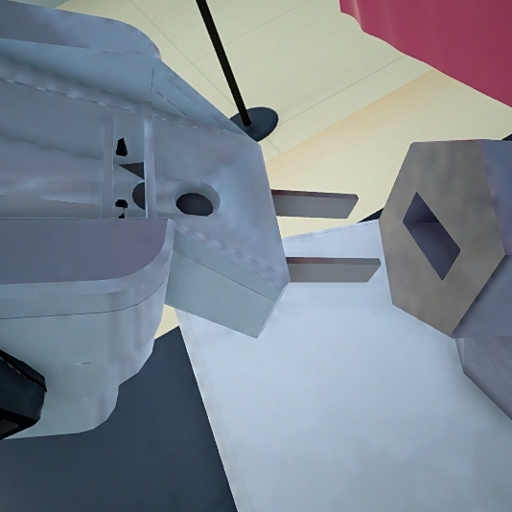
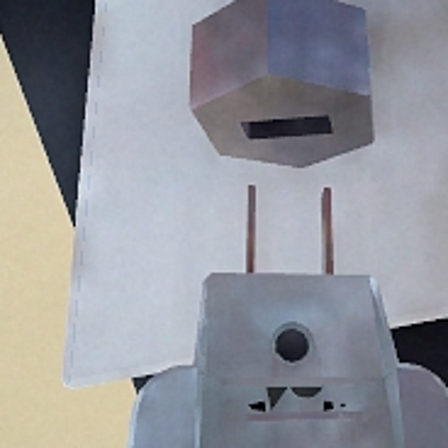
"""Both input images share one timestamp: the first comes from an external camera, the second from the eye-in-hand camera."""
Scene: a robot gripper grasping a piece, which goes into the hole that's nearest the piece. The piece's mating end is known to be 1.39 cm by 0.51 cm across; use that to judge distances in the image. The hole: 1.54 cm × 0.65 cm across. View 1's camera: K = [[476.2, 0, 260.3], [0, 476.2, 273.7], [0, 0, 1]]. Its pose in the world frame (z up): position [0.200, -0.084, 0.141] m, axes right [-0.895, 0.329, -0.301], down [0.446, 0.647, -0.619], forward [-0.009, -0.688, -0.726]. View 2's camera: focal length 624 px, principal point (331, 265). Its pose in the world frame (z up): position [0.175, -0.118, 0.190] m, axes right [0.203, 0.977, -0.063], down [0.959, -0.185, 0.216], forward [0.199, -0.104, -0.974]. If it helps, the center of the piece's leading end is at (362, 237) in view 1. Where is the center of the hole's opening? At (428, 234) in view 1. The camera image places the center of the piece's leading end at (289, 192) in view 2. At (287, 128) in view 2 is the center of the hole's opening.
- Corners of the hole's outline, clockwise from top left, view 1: (416, 191), (461, 250), (442, 281), (402, 221)
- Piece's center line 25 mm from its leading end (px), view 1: (205, 232)
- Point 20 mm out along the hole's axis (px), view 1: (314, 233)
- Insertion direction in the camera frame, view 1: [0.96, -0.02, 0.27]
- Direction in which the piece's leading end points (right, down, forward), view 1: [0.96, 0.00, 0.29]
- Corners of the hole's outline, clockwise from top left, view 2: (239, 122), (329, 115), (333, 133), (248, 139)
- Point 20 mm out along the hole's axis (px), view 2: (288, 237)
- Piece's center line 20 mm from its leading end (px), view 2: (289, 306)
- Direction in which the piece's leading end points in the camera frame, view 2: [-0.02, -0.95, 0.30]
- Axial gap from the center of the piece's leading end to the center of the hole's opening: 11.8 mm
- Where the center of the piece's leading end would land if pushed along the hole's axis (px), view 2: (288, 129)
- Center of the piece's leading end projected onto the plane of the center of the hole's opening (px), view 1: (427, 237)

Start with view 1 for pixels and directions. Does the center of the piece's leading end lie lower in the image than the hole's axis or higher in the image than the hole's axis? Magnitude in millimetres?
Lower, 0.5 mm

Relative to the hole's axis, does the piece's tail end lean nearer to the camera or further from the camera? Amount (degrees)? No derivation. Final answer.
Nearer, 1.1°

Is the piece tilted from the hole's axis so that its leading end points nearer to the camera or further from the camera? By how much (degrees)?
Further, 1.1°

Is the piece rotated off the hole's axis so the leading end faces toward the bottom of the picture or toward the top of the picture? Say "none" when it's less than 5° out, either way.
none

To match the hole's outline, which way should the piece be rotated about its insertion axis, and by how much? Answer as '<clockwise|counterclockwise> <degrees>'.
counterclockwise 13.2

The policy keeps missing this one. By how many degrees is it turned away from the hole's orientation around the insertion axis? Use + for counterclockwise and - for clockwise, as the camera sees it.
-13.2°

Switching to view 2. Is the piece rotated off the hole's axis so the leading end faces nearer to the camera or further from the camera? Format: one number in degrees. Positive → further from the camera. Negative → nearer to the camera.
1.7

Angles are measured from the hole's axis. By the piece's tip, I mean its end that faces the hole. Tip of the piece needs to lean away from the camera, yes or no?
No
